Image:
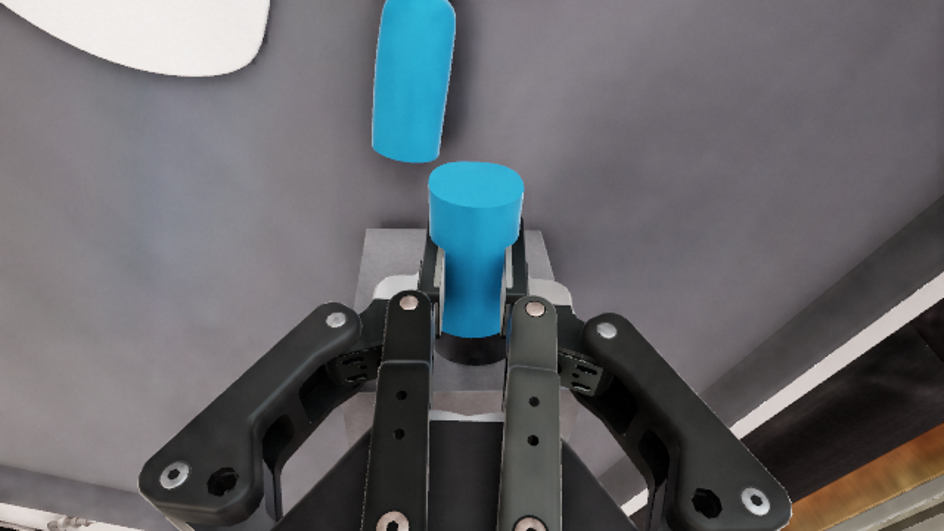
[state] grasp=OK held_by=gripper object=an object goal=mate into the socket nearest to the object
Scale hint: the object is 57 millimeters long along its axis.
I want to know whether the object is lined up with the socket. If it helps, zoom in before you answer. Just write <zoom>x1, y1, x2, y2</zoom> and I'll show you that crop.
<zoom>330, 120, 610, 400</zoom>
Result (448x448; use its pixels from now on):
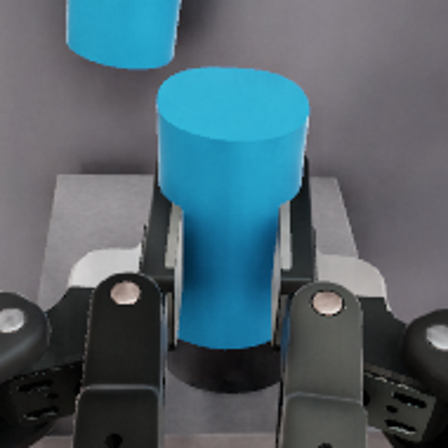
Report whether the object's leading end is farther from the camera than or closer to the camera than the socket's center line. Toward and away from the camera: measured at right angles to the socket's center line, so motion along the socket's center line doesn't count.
Farther
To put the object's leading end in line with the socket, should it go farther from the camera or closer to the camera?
Closer
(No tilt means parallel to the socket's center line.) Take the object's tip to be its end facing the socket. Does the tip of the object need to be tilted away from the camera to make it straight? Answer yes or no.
no
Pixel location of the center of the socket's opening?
[228, 352]
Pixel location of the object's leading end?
[224, 307]
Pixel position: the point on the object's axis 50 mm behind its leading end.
[238, 134]
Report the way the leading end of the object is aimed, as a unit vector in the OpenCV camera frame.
[-0.06, 0.72, 0.69]
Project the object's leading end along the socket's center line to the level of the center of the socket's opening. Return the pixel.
[221, 341]
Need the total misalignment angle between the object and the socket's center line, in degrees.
4 deg
